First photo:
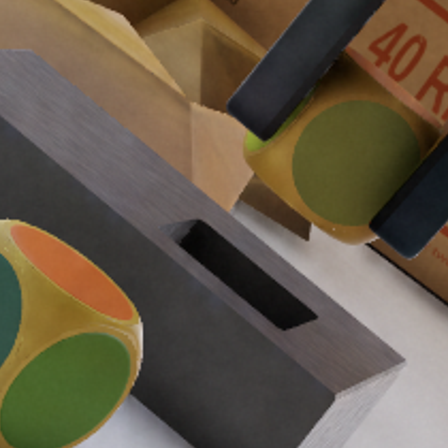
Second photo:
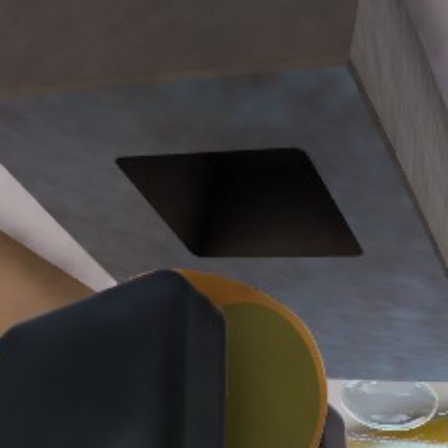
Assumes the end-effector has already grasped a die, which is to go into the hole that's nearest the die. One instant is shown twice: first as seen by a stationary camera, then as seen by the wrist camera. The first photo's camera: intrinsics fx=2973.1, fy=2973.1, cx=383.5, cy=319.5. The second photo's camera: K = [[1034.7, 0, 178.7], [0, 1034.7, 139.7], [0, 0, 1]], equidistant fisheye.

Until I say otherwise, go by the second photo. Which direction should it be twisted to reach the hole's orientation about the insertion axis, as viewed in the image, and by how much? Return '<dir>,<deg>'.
clockwise,26
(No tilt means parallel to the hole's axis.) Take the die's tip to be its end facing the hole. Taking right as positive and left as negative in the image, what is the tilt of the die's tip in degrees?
4°
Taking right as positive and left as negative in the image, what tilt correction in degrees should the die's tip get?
-4°
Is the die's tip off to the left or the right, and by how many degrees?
The right, 4°
